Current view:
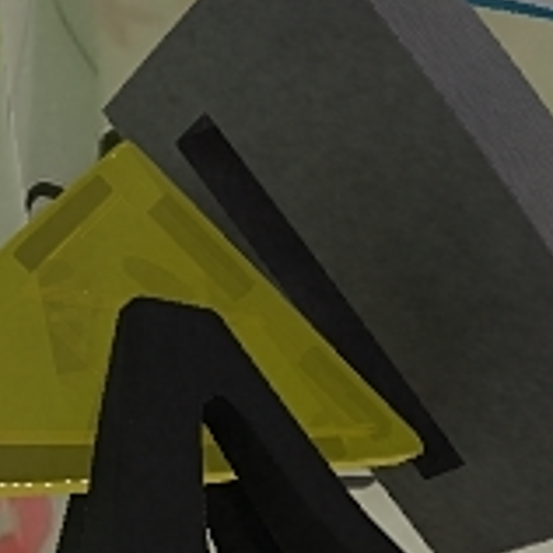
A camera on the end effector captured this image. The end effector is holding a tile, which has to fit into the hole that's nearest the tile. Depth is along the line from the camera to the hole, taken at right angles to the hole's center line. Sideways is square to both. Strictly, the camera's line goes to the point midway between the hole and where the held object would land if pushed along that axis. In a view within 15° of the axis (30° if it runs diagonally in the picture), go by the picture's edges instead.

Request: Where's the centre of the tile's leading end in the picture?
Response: (276, 307)
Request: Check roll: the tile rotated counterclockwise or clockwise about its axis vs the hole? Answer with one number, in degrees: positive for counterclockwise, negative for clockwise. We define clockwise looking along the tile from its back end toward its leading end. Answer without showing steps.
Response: -1
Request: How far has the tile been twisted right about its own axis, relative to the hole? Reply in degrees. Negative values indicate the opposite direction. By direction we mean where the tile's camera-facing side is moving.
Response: 1
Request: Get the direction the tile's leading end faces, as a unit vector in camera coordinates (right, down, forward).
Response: [0.28, -0.54, 0.79]
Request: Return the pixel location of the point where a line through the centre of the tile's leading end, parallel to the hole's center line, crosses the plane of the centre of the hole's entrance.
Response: (302, 284)
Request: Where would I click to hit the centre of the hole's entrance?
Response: (321, 304)
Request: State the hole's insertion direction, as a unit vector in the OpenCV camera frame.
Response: [0.49, -0.41, 0.77]
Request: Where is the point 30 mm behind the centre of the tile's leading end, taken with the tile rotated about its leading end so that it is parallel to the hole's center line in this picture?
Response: (165, 403)
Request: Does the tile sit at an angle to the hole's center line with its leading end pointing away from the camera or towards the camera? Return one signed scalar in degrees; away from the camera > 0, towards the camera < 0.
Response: 3
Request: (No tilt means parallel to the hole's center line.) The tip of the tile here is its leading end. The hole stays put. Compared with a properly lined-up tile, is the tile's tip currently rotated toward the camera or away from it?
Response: The tip is rotated 3° away from the camera.
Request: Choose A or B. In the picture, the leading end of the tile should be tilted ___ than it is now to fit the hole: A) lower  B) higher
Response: A
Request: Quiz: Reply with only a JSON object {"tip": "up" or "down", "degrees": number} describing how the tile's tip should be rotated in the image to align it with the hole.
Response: {"tip": "down", "degrees": 14}
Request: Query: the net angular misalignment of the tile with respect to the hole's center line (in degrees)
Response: 14 degrees
